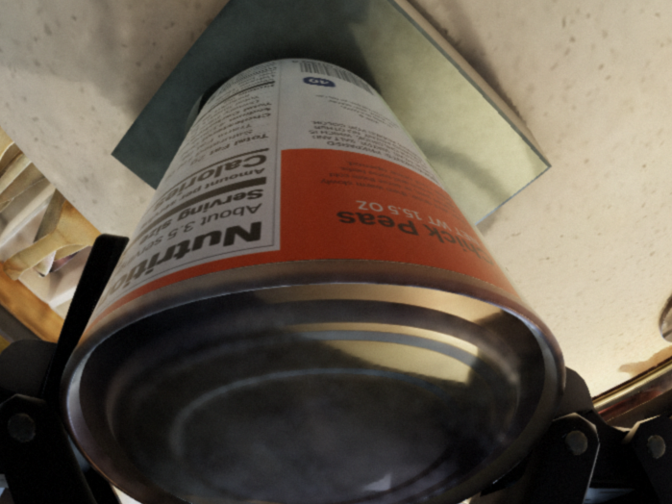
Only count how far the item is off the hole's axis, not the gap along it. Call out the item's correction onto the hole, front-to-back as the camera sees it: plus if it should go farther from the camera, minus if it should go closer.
+7 mm
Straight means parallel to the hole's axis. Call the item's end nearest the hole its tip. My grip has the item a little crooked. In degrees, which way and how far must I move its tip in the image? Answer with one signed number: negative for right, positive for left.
-6.0°
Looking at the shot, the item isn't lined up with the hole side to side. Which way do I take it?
Left
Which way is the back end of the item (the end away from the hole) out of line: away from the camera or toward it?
Toward it
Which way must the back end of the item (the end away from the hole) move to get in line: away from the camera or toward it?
Away from the camera
